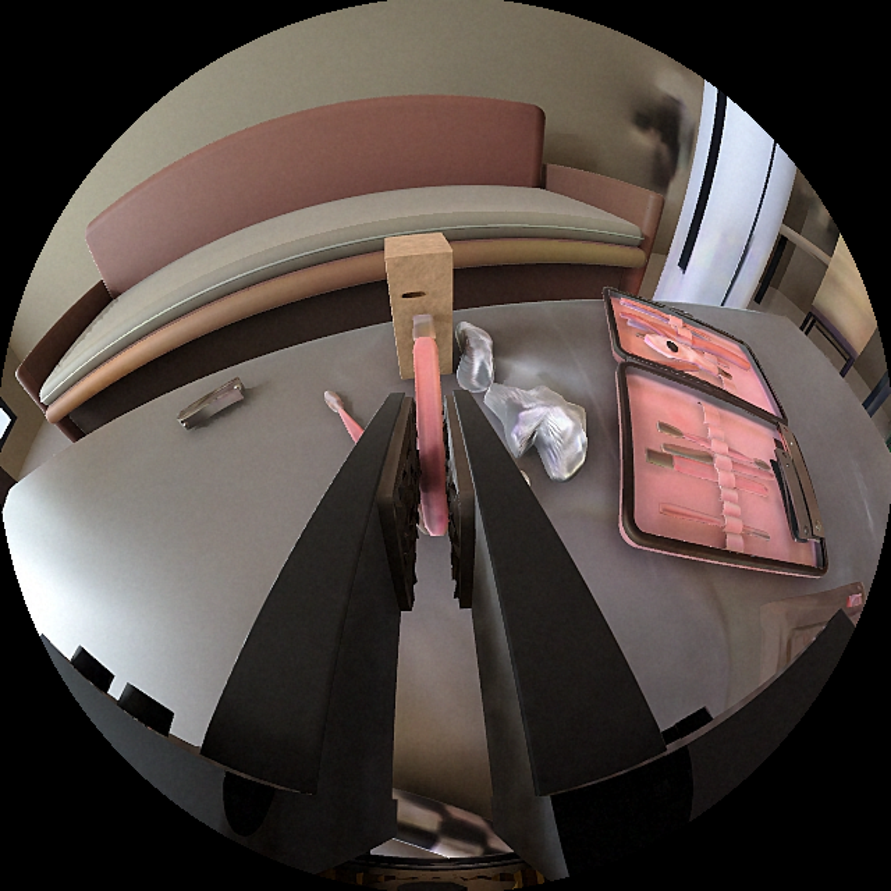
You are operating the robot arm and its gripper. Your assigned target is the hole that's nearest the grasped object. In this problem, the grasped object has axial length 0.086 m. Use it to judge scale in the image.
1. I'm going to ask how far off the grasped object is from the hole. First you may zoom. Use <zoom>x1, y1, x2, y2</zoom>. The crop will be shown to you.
<zoom>350, 250, 490, 390</zoom>
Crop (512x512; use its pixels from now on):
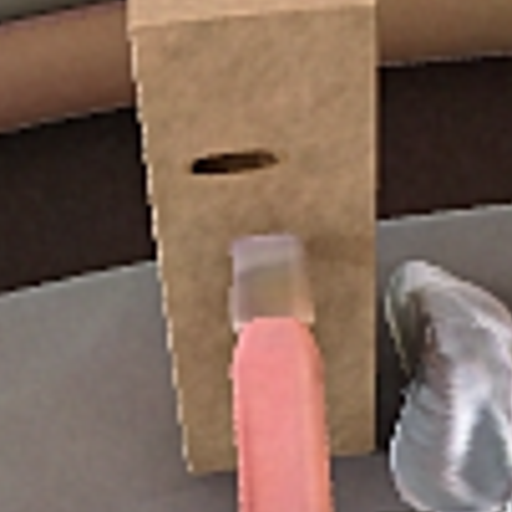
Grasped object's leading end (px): (269, 239)
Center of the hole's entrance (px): (234, 162)
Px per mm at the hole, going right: 9.2
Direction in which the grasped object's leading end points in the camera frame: [-0.08, -0.89, 0.45]
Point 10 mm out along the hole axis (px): (242, 203)
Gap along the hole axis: 3 mm
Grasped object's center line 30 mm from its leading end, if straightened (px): (304, 399)
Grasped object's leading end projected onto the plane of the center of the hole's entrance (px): (266, 229)

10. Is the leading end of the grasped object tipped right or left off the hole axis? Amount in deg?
Right, 5.6°

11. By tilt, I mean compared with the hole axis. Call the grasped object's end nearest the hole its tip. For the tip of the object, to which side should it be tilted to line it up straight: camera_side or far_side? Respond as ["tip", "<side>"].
["tip", "far_side"]

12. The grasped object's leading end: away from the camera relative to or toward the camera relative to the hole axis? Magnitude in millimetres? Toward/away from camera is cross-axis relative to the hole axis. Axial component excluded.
Away, 9 mm

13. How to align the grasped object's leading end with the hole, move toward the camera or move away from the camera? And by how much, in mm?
Toward, 9 mm
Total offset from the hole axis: 9 mm
